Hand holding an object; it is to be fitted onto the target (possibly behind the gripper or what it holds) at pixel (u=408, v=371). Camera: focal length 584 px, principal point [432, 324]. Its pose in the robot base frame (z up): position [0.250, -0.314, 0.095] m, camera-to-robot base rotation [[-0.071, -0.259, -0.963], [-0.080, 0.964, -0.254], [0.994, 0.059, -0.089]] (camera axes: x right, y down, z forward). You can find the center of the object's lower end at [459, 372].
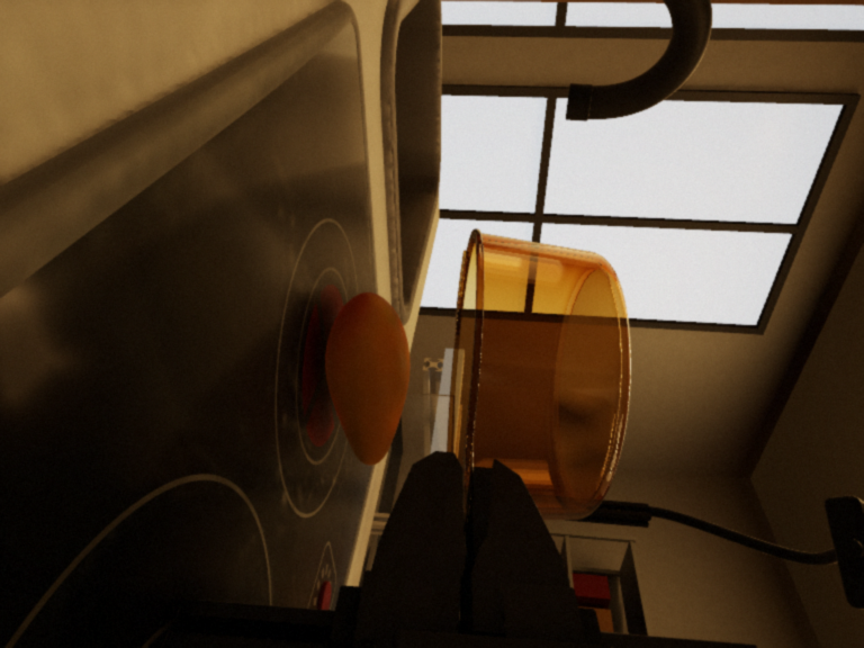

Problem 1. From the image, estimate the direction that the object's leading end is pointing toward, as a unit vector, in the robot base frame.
[0.11, 0.00, -0.99]
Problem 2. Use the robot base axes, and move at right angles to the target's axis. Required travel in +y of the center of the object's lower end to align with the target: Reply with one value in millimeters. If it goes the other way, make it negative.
-0.5
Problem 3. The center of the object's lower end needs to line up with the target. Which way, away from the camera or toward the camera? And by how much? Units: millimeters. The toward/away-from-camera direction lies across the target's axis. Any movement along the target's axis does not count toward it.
Hard to tell from this view: somewhere between 5.0 mm toward and 7.0 mm away. A closer look or another angle would help.
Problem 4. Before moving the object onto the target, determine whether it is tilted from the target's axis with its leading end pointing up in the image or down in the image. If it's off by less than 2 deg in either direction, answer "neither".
neither
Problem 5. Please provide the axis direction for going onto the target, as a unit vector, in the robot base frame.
[0.00, 0.00, -1.00]
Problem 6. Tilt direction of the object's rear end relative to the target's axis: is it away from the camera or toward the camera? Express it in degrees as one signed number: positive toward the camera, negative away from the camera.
-6
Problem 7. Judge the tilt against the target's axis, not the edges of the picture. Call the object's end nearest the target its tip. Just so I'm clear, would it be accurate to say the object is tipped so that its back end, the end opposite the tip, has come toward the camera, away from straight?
No
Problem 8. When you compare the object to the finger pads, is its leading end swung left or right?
Left
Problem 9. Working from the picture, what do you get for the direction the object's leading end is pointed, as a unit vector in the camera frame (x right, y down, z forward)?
[-1.00, -0.09, -0.01]
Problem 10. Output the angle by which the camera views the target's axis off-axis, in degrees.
83
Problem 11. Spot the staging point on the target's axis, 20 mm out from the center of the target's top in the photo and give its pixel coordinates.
[473, 375]
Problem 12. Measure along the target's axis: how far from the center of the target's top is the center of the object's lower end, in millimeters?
15.9 mm
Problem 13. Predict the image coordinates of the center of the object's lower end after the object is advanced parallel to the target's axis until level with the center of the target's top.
[406, 369]
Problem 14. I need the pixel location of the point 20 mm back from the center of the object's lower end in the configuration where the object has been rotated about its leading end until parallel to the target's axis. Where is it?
[527, 377]
